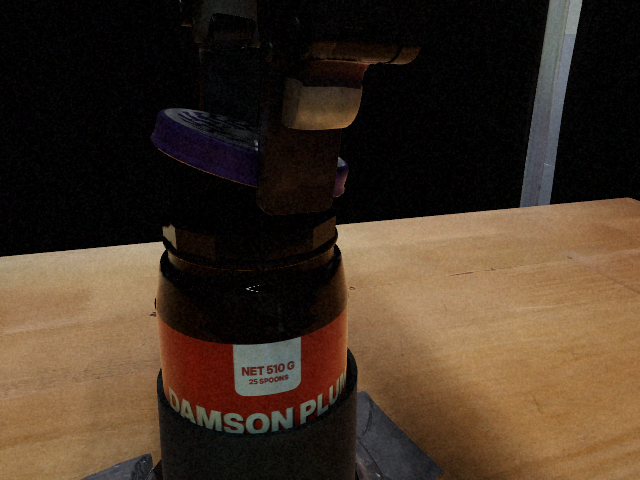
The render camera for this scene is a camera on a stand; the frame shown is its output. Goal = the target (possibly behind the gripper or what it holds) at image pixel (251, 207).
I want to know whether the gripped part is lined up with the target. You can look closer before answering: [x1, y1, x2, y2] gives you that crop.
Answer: [100, 30, 400, 330]
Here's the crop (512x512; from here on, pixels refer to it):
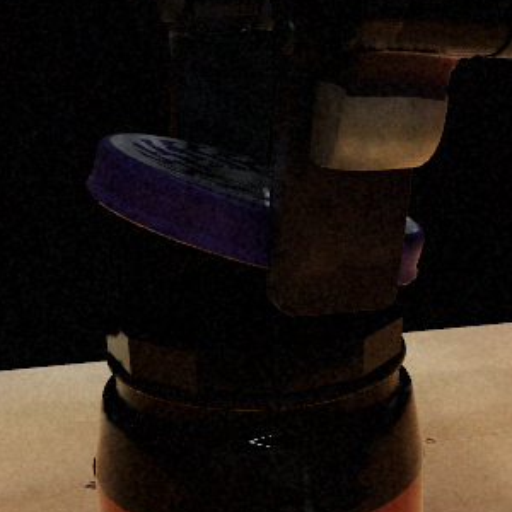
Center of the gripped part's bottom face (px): x=257, y=228
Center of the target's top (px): x=257, y=302
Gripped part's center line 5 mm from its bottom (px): x=263, y=204
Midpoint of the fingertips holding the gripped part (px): x=266, y=273
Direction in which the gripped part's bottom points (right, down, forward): [-0.29, 0.91, 0.28]
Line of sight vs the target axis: 72°
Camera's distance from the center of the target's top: 18.2 cm
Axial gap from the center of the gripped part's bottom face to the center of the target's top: 14.8 mm
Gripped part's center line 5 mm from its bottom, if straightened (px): x=256, y=204
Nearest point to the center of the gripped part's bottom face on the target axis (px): x=255, y=231
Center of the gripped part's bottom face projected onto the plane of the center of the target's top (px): x=259, y=298

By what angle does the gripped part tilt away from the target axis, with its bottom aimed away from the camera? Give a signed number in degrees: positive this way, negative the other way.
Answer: -2

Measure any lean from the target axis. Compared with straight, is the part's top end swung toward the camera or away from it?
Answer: The top end is swung away from the camera.

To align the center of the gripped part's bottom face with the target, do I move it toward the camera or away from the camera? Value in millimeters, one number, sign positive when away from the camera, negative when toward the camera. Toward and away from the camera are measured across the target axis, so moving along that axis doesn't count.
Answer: -2.5

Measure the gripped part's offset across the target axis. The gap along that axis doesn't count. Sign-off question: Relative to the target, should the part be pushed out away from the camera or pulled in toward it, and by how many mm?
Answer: In toward the camera, 2.5 mm
